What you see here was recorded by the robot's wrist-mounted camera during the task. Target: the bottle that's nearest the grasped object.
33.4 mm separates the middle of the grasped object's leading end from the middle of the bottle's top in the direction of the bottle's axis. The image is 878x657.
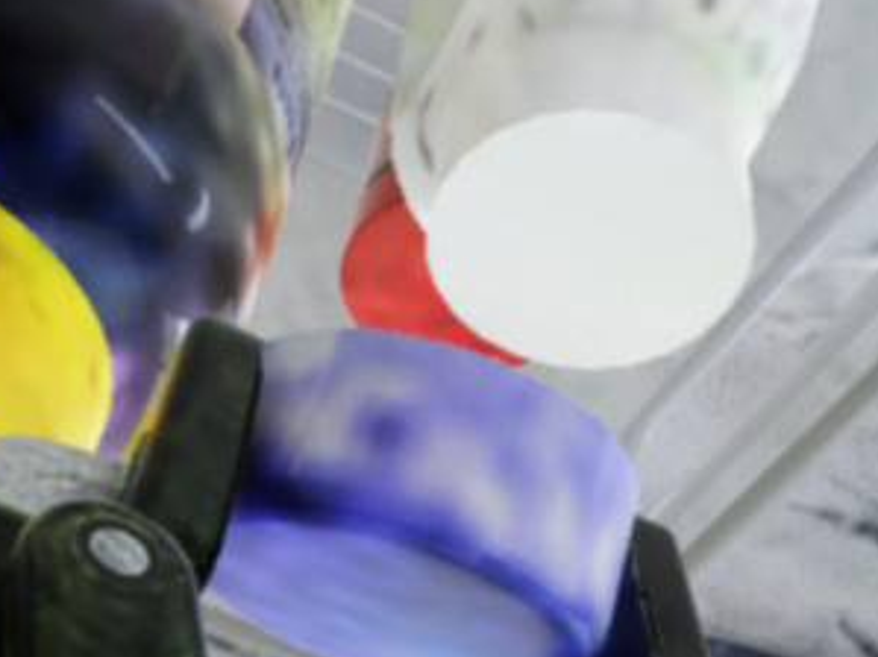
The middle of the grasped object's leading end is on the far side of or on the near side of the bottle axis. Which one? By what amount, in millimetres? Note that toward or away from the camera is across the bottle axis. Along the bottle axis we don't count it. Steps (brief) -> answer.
Leading end at (433, 443), bottle at (588, 249)
Gap along the axis ≈ 33.4 mm
Pushed straight on, it lands at (468, 228)
Its miss has a component of 7.9 px to the near side
Scale that way ≈ 7.28 px/mm
Offset = 7.9 / 7.28 = 1.1 mm
So: 1.1 mm to the near side
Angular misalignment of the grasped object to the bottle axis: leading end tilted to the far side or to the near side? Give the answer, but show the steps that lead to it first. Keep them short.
Leading end at (433, 443)
10 mm back along its center line: (402, 539)
If it were straight, that would be at (420, 523)
The difference has a component of 23.2 px to the far side
At about 7.45 px/mm, that's 23.2 / 7.45 = 3.1 mm
Its tail end leans asin(3.1 / 10) = 18° that way, so its leading end points to the near side
So: near side
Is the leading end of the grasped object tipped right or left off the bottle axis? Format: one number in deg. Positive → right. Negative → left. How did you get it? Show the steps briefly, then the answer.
Leading end at (433, 443)
10 mm back along its center line: (402, 539)
If it were straight, that would be at (420, 523)
The difference has a component of 17.9 px left
At about 11.19 px/mm, that's 17.9 / 11.19 = 1.6 mm
Its tail end leans asin(1.6 / 10) = 9° that way, so its leading end points right
So: 9
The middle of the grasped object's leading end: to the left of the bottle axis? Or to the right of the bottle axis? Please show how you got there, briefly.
Leading end at (433, 443), bottle at (588, 249)
Gap along the axis ≈ 33.4 mm
Pushed straight on, it lands at (468, 228)
Its miss has a component of 121.6 px left
Scale that way ≈ 9.16 px/mm
Offset = 121.6 / 9.16 = 13.3 mm
So: left
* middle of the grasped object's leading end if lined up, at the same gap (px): (574, 468)
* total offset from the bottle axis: 13.3 mm
